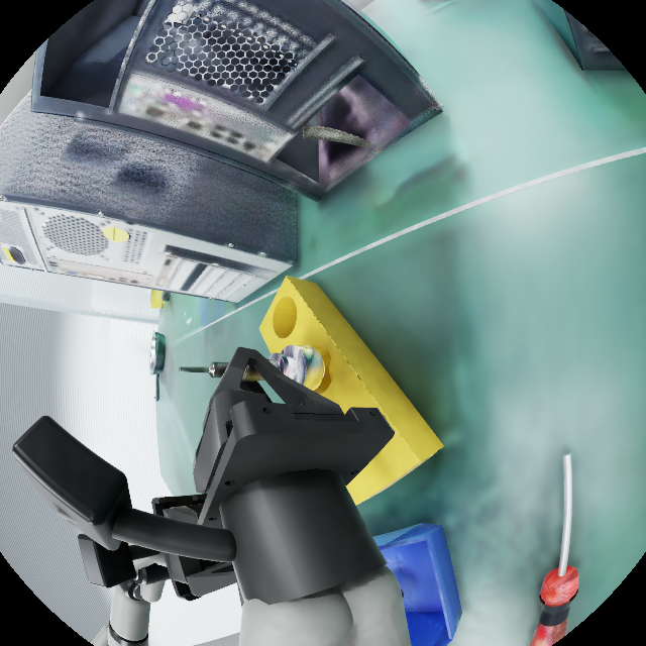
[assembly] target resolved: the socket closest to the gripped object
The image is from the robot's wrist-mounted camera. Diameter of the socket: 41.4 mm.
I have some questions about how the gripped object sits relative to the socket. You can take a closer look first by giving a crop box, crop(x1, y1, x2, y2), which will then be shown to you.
crop(90, 240, 390, 540)
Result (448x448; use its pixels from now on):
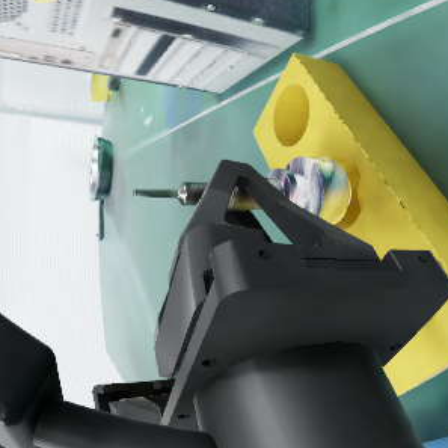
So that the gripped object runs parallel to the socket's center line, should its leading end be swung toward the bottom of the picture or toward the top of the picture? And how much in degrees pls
Down, 1 deg
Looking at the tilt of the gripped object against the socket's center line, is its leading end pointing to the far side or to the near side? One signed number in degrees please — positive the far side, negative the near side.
1
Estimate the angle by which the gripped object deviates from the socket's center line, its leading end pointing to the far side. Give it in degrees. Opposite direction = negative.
1
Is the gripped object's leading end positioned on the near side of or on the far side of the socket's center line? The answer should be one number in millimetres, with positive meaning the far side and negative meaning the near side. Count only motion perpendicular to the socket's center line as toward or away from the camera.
-4
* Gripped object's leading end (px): [334, 191]
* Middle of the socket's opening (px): [337, 193]
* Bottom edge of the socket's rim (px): [337, 231]
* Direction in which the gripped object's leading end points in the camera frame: [0.72, 0.09, 0.69]
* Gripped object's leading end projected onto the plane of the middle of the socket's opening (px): [341, 191]
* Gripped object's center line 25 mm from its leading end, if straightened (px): [296, 191]
